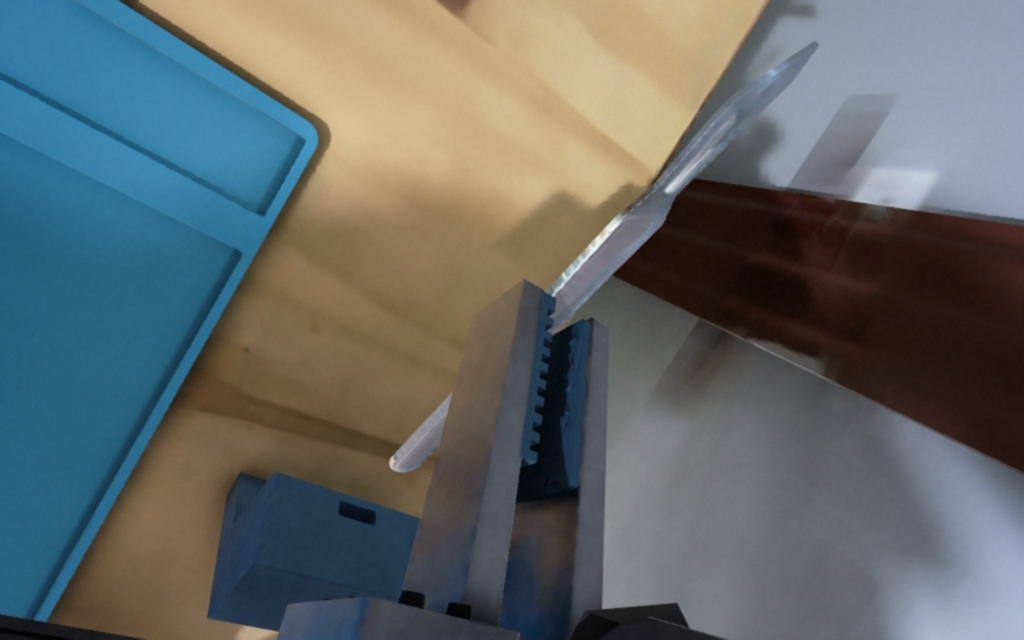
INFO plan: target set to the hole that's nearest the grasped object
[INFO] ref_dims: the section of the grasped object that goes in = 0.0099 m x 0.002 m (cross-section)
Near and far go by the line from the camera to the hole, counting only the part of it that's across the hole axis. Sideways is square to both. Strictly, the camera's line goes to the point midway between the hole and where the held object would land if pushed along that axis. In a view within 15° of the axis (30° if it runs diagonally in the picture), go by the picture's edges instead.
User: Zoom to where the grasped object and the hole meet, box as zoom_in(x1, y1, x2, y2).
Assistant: zoom_in(310, 370, 500, 560)
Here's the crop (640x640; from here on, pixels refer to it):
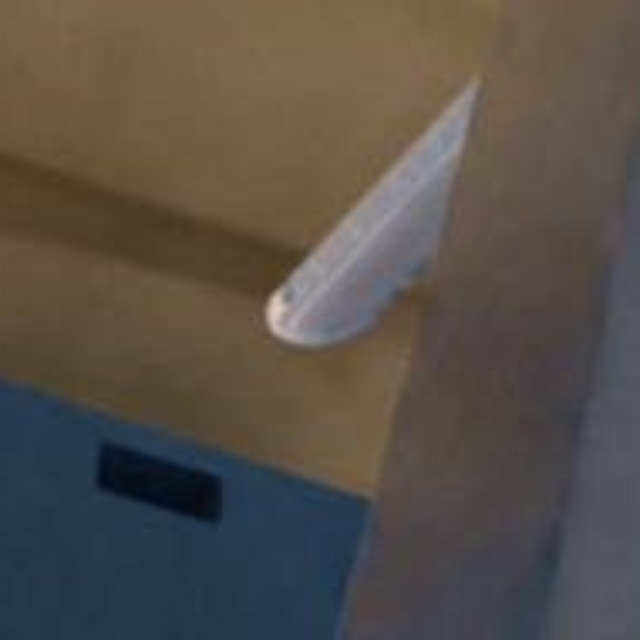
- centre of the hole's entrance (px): (160, 482)
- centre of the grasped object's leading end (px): (294, 335)
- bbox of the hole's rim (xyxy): [95, 439, 222, 526]
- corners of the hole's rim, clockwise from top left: (100, 439), (222, 478), (220, 526), (95, 488)
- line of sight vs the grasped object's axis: 43 deg
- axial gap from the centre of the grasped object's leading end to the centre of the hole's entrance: 22.9 mm
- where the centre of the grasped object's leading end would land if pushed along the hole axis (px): (167, 471)
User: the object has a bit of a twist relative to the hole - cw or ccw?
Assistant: ccw
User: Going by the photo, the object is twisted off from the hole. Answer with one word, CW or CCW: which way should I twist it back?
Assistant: CW
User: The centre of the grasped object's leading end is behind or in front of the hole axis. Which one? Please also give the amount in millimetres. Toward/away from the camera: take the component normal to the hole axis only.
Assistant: 1.5 mm behind
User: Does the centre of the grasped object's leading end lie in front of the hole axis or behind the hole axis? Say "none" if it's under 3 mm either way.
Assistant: none
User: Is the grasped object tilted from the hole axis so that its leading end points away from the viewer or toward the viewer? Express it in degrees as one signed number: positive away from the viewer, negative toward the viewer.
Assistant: 6
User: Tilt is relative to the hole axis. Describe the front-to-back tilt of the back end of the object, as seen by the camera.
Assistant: Leaning toward the camera
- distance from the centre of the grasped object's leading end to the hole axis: 1.6 mm
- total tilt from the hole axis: 6 deg
